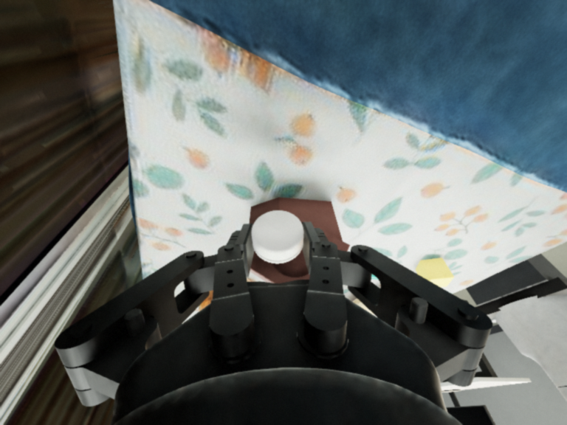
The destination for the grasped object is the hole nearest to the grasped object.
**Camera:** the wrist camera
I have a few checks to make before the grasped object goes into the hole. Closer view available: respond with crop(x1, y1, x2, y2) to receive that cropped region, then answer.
crop(220, 180, 360, 320)
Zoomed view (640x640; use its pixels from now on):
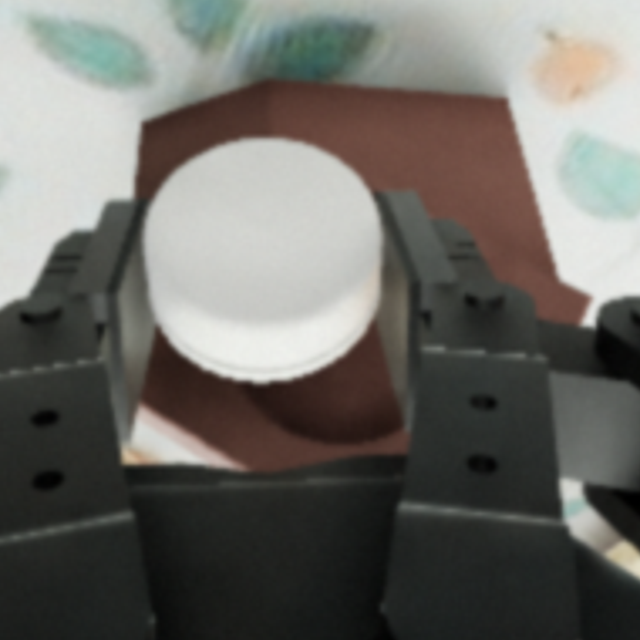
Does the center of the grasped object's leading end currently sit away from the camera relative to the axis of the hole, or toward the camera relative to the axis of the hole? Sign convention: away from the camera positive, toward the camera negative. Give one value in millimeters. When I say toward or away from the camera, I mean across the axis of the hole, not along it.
-1.2
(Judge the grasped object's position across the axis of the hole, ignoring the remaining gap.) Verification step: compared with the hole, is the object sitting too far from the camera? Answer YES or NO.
NO
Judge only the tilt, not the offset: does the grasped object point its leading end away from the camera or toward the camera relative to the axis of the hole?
Toward
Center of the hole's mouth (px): [339, 327]
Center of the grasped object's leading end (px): [265, 275]
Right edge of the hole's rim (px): [454, 327]
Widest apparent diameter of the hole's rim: 230 px
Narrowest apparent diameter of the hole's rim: 218 px
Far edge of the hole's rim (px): [337, 224]
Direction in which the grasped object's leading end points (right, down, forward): [0.01, 0.63, 0.77]
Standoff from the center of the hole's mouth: 28.8 mm
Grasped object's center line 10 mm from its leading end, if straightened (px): [262, 250]
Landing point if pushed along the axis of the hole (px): [271, 334]
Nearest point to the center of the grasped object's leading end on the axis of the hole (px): [345, 268]
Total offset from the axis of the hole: 13.0 mm
